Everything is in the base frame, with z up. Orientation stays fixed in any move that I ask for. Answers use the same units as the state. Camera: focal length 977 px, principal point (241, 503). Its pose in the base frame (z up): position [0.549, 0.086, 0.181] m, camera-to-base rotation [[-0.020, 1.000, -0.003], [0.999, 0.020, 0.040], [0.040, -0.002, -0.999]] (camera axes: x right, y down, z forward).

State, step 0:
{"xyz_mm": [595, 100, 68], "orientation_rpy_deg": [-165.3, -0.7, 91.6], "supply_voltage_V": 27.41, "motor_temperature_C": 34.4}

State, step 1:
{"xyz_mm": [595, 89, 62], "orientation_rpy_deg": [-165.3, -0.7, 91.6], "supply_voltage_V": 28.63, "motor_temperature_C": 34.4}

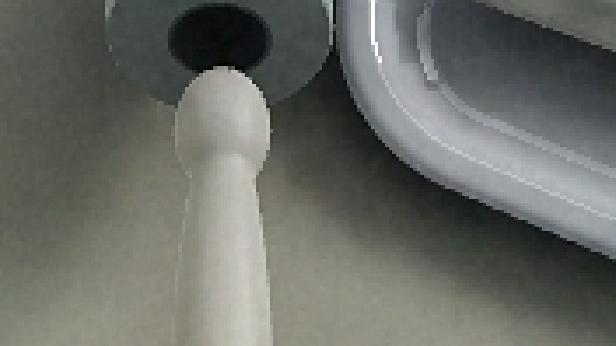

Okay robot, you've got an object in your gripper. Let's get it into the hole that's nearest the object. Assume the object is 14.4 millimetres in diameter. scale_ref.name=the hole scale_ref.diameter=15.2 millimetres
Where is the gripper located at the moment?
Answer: [595, 89, 62]
